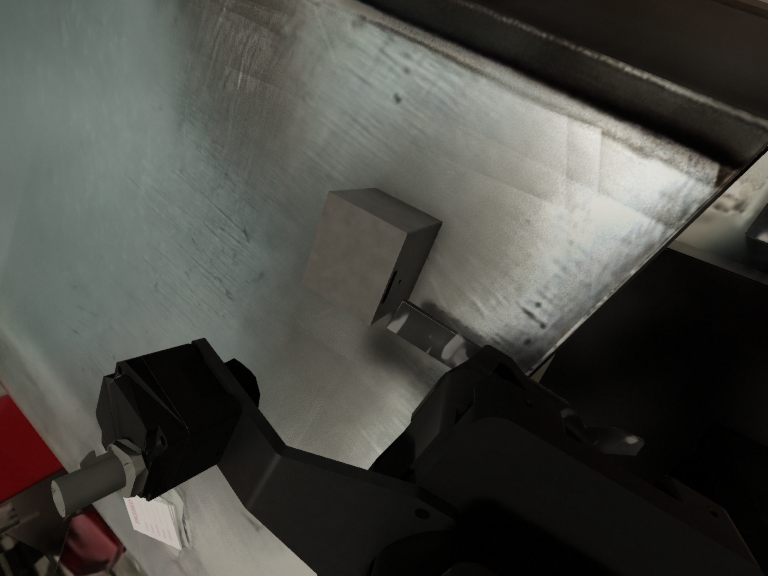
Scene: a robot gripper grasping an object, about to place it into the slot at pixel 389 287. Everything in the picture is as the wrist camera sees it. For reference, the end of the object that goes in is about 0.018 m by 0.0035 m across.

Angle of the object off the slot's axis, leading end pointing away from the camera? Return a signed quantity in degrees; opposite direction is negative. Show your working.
If it were straight, the object would be seen about 75° from end-on
It's seen about 90° from end-on
Its tail end leans 90 - 75 = 15° away from the camera, so its leading end points toward the camera
Final answer: -15
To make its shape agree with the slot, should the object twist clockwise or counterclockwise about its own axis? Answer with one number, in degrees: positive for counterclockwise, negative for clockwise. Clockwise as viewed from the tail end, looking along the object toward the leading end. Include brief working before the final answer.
Across its leading end, its midline runs from (385, 326) to (403, 298)
Matched to the slot, that would run from (386, 326) to (403, 298)
So it's rolled about 0°
Final answer: 0
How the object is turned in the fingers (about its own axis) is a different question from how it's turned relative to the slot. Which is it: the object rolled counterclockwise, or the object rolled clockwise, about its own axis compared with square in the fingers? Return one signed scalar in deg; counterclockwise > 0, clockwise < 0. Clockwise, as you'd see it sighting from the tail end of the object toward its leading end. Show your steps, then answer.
Across its leading end, its midline runs from (385, 326) to (403, 298)
Square in the fingers, that would run from (386, 326) to (403, 298)
So it's rolled about 1° clockwise
Final answer: -1
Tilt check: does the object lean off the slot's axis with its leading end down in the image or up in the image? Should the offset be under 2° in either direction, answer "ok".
ok
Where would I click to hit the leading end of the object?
(394, 312)
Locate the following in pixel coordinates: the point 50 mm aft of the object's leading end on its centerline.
(483, 368)
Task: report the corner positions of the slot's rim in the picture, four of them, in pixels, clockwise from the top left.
(394, 271), (398, 269), (384, 302), (380, 305)
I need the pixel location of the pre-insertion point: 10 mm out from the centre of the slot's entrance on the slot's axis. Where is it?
(406, 298)
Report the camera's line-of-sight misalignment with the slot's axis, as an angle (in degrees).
73°
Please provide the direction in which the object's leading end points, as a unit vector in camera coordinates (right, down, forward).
[-0.85, -0.53, 0.05]
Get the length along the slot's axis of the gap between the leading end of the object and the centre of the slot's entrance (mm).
7.6 mm
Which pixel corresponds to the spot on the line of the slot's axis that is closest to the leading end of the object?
(402, 295)
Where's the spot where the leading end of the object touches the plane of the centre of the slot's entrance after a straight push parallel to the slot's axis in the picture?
(381, 304)
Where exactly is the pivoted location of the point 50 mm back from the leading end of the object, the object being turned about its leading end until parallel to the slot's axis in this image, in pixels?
(487, 370)
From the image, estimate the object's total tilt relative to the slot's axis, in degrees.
15°
